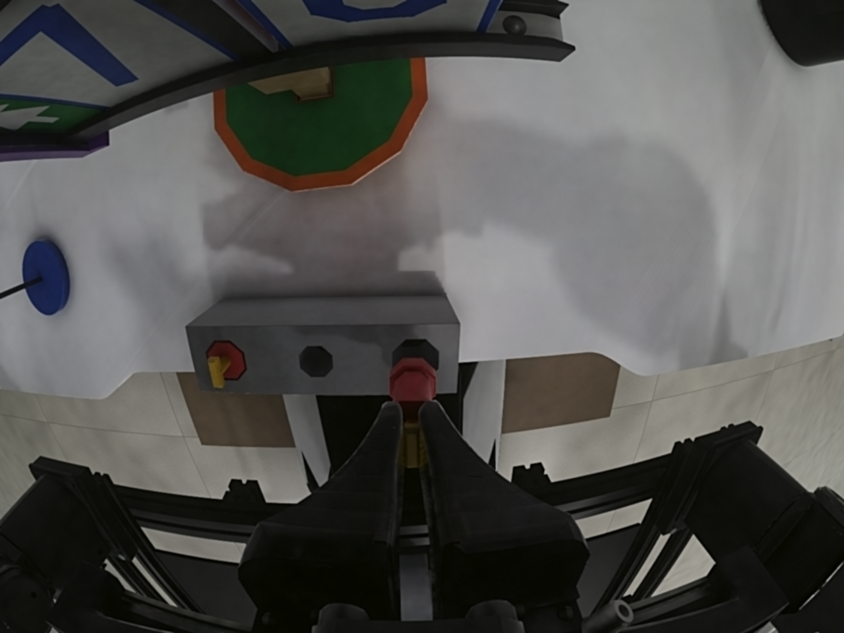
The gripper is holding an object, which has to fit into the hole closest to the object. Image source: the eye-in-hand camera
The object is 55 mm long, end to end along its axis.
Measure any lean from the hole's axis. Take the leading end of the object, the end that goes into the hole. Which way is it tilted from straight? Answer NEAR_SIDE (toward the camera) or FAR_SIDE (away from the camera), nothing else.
FAR_SIDE

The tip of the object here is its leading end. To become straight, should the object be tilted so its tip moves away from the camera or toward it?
It should be tilted so its tip moves toward the camera.

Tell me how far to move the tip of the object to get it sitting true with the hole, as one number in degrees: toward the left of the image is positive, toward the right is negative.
3°

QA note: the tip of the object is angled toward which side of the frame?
Right

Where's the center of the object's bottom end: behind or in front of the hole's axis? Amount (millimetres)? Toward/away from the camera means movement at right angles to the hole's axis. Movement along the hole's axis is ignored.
Behind, 2 mm

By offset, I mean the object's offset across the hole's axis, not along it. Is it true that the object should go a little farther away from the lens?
No
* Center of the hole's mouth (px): (415, 360)
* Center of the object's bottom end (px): (412, 377)
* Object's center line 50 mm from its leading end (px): (412, 442)
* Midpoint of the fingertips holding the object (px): (411, 426)
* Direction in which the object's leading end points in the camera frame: [-0.02, -0.25, 0.97]
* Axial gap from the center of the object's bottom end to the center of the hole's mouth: 13 mm
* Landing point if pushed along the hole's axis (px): (411, 364)
